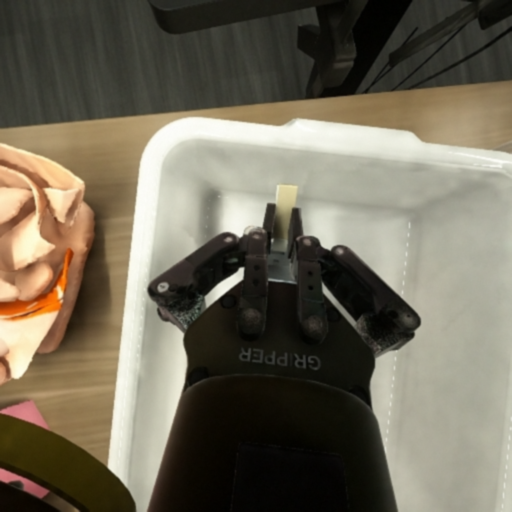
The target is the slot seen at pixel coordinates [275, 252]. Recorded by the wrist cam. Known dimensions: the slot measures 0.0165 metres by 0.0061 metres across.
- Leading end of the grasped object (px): (279, 250)
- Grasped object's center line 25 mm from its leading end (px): (282, 223)
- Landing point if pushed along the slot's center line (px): (278, 255)
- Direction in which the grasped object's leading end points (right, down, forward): [-0.05, 0.86, 0.51]
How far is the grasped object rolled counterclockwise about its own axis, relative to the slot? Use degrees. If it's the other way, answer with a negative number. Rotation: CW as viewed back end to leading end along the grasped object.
-4
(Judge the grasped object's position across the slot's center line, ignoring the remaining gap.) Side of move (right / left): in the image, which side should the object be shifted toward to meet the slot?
Left
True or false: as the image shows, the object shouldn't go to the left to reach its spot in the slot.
False
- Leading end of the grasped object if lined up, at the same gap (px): (275, 248)
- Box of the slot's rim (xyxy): [265, 250, 284, 254]
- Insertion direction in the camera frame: [-0.09, 0.86, 0.49]
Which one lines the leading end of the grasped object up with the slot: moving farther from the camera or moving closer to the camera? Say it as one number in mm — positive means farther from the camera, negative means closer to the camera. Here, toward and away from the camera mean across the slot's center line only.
4
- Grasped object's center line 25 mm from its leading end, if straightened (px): (283, 223)
